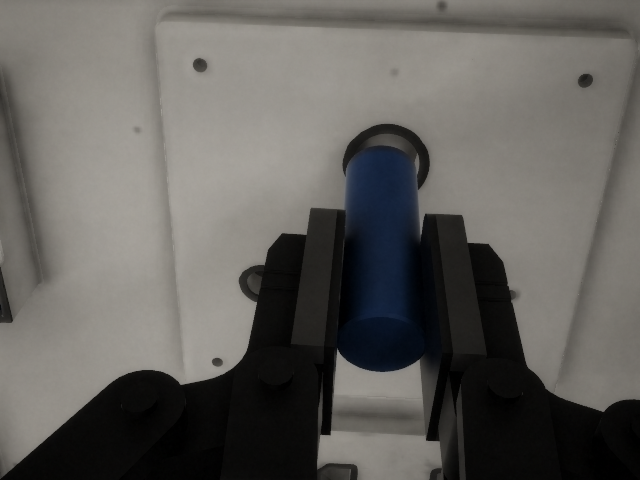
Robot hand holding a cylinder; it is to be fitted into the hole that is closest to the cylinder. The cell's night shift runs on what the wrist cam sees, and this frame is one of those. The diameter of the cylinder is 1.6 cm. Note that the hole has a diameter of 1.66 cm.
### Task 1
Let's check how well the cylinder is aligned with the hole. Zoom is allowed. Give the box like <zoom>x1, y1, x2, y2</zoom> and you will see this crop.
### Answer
<zoom>240, 20, 570, 350</zoom>
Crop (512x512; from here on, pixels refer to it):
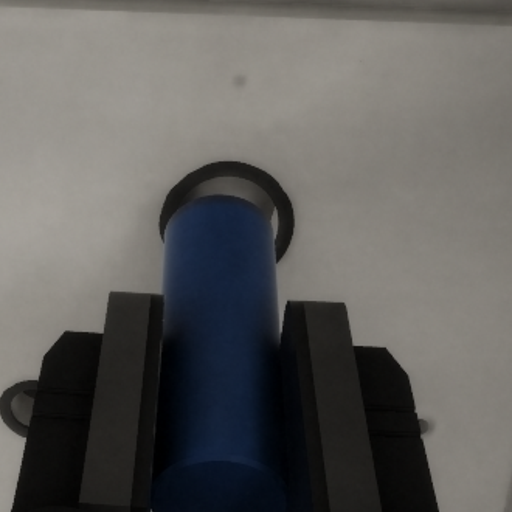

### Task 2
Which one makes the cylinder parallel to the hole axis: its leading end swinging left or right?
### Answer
Left

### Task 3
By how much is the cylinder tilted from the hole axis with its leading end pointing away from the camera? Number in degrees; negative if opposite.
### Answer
-12

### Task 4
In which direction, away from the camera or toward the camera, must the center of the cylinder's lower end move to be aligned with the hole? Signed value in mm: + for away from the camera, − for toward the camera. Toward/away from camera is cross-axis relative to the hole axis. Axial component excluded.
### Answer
6

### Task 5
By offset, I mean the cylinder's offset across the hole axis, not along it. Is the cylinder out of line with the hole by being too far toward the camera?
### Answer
Yes
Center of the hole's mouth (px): x=226, y=224
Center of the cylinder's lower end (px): x=218, y=237
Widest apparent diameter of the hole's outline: 104 px
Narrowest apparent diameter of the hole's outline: 94 px
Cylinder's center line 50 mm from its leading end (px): x=219, y=503
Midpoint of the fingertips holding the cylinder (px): x=220, y=390
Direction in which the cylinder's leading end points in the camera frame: [0.06, -0.67, 0.74]
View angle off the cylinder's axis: 37 degrees
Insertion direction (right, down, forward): [0.05, -0.50, 0.86]
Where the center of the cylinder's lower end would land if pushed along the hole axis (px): x=216, y=191
